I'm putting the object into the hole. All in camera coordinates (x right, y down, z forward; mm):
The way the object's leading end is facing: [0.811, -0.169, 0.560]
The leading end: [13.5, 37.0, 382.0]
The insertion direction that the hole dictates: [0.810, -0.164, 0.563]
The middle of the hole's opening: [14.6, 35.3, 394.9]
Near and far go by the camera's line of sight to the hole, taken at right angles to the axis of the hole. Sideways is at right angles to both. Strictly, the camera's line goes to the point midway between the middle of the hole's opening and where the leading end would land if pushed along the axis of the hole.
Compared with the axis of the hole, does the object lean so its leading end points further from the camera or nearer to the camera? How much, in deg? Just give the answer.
0°

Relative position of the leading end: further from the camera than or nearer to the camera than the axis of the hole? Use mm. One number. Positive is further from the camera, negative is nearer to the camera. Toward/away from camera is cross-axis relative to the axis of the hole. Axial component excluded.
-10

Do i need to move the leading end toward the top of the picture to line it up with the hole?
yes

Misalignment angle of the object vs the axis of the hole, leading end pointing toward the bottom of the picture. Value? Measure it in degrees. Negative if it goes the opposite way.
0
